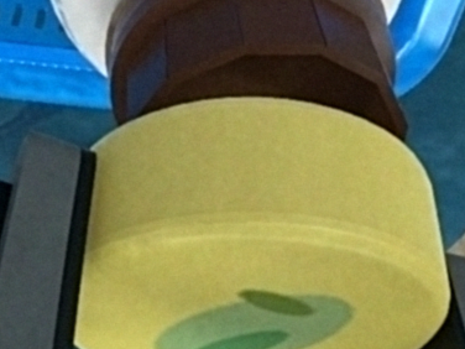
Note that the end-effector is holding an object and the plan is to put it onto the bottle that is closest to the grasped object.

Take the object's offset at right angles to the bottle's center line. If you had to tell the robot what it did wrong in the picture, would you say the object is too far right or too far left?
I'd say it's too far left.
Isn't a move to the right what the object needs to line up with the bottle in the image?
Yes
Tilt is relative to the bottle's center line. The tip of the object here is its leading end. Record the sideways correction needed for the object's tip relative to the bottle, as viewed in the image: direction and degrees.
Left, 7°
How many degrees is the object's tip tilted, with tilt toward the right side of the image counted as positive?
7°
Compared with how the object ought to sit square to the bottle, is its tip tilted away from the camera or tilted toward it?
Toward it
